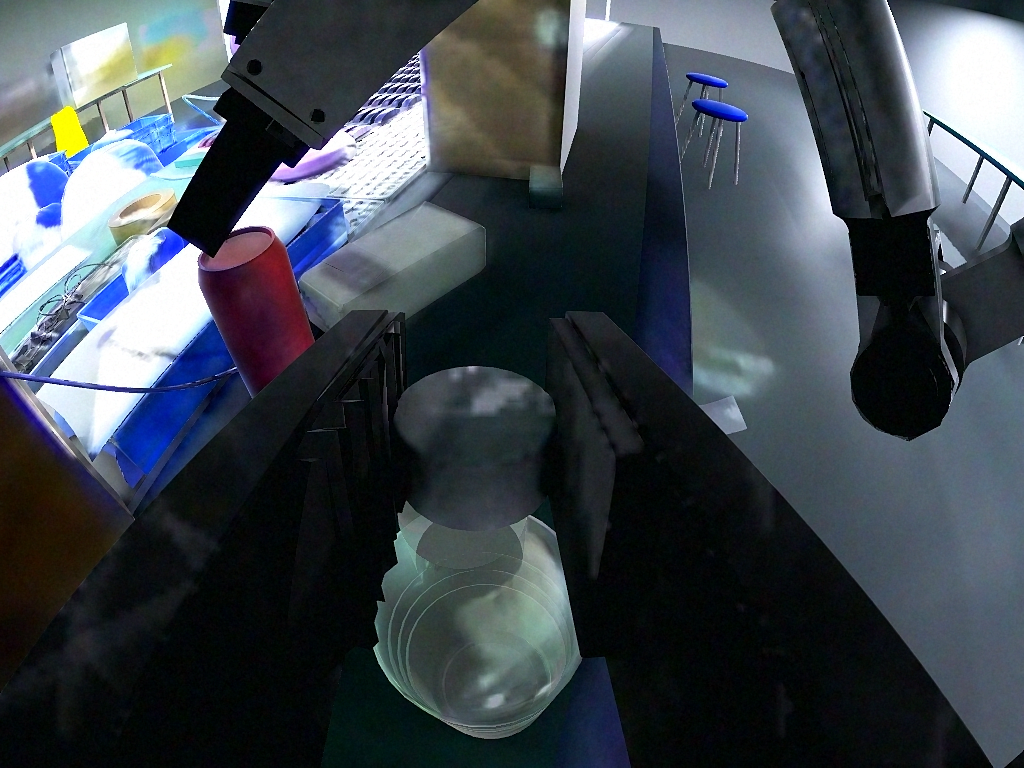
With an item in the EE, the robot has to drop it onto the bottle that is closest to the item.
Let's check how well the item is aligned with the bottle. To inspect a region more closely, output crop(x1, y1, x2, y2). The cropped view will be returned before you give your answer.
crop(360, 350, 630, 620)
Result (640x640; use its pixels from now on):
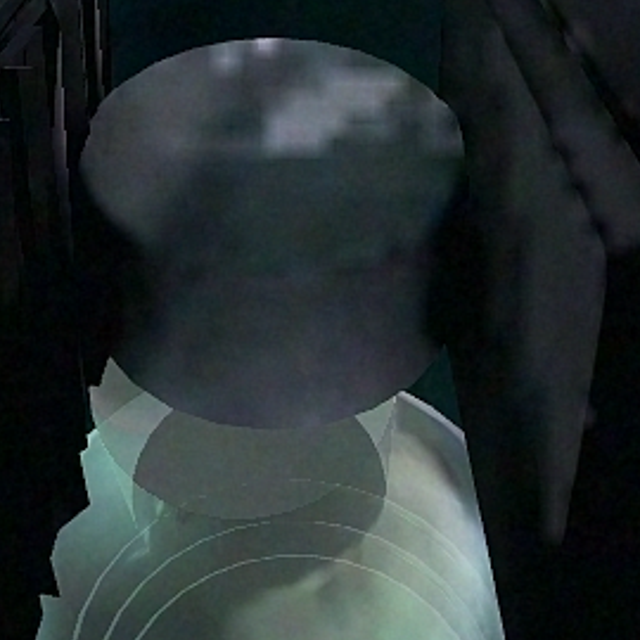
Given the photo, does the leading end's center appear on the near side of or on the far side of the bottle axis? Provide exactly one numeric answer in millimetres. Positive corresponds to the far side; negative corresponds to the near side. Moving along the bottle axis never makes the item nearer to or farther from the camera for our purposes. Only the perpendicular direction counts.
3.0
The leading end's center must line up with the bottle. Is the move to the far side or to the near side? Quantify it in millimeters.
near side, 3.0 mm
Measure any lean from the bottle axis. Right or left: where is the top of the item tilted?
right
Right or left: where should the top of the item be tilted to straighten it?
left
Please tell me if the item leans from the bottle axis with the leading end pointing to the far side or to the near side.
near side
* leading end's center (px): (274, 298)
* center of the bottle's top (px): (241, 376)
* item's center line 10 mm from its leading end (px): (272, 186)
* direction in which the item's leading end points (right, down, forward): [-0.04, 0.83, 0.55]
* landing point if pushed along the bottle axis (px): (277, 336)
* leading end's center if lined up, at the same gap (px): (236, 340)
